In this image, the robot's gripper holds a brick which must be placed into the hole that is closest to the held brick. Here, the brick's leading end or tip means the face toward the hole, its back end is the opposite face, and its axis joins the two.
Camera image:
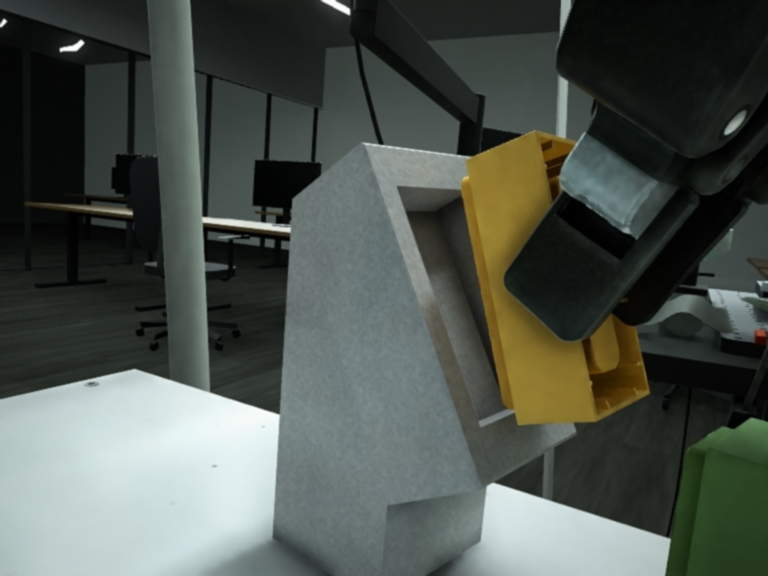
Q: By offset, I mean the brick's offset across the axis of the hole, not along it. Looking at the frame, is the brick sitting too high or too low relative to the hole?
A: Too low
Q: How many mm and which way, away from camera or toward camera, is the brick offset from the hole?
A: 1.7 mm away from the camera.
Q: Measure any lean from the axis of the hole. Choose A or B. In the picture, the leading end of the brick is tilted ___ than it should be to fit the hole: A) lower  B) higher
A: B
